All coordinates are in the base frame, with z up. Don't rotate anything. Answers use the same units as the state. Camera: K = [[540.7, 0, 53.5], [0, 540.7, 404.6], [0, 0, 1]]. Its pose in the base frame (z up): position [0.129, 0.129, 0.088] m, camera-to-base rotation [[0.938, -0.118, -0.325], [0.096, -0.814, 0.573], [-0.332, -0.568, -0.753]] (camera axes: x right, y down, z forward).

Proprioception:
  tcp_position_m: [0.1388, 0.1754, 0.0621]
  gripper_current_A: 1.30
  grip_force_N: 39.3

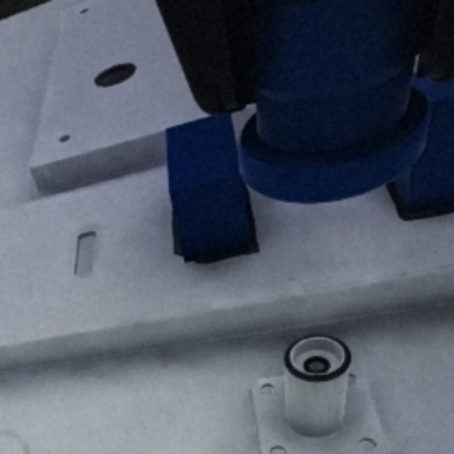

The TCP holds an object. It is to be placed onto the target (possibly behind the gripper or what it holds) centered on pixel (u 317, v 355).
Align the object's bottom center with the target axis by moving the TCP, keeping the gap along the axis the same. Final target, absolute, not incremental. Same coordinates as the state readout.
[0.1397, 0.1793, 0.0621]
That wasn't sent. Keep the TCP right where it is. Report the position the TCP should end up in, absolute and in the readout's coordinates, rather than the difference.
[0.1388, 0.1754, 0.0621]
